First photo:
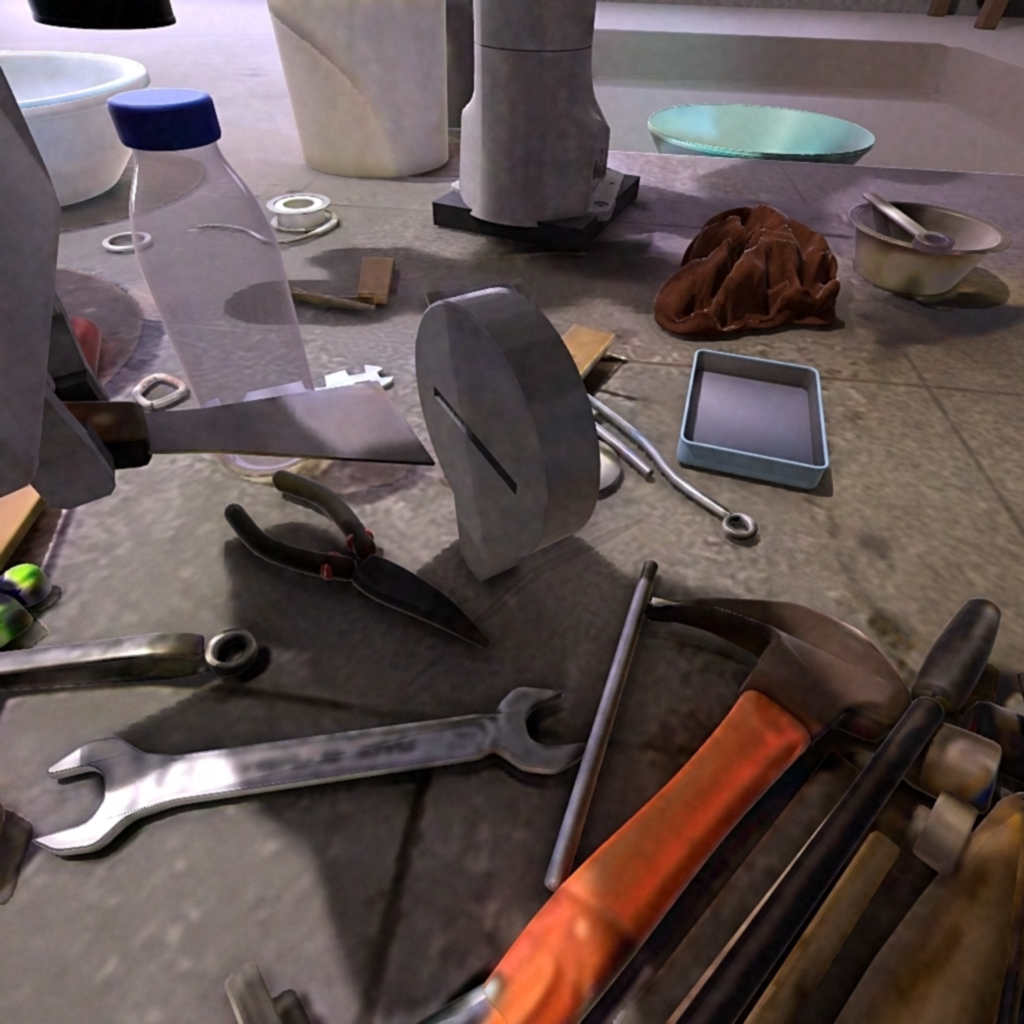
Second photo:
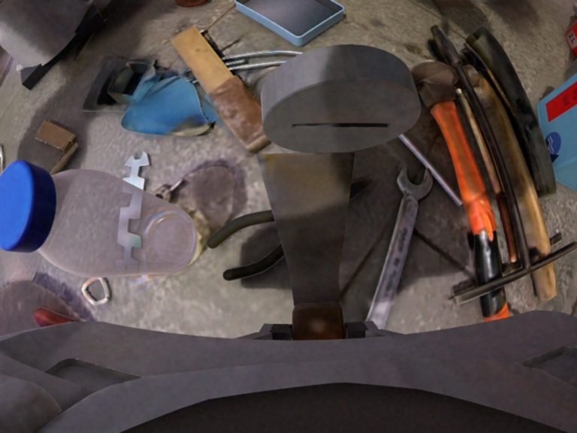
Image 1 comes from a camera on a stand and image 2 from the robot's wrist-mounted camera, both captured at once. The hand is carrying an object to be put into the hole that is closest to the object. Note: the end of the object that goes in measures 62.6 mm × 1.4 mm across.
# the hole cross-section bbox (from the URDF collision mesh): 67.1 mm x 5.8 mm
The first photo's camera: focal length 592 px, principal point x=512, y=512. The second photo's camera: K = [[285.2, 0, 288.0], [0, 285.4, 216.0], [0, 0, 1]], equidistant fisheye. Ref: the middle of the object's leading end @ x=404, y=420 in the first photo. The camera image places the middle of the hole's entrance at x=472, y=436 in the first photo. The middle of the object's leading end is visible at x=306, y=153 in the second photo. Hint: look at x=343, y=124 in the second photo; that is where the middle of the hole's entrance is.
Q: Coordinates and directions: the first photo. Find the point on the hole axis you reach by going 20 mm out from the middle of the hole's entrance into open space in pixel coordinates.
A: x=427, y=452
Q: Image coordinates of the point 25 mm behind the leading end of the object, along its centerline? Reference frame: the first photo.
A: x=346, y=423
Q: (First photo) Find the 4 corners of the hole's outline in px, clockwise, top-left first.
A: x=433, y=385, x=517, y=484, x=515, y=495, x=434, y=396
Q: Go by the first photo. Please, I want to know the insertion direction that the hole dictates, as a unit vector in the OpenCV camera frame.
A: [0.85, -0.36, 0.39]
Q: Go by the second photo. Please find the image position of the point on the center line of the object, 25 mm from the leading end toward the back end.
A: x=308, y=187
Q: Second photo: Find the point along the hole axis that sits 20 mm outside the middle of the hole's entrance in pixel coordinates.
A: x=347, y=153
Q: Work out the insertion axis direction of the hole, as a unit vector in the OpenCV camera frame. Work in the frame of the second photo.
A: [-0.08, -0.98, 0.16]
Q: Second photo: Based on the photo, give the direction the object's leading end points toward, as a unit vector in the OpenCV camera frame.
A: [-0.04, -0.91, 0.42]
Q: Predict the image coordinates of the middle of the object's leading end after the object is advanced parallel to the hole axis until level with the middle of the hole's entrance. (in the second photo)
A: x=303, y=128
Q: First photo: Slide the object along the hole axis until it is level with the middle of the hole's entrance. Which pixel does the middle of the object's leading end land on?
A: x=442, y=407
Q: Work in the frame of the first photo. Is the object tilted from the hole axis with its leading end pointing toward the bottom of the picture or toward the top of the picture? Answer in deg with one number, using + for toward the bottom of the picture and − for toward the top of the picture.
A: 13.3
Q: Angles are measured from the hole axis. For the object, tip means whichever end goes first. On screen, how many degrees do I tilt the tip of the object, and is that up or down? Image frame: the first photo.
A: 13.3°, up
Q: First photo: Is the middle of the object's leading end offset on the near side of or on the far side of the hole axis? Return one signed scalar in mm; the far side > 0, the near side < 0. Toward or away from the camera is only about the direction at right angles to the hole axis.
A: 21.4
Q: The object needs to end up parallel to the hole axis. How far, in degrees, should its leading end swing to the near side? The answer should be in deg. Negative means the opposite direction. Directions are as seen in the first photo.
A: 8.5
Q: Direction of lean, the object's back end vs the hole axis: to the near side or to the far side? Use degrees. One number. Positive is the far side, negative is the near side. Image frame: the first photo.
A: -8.5
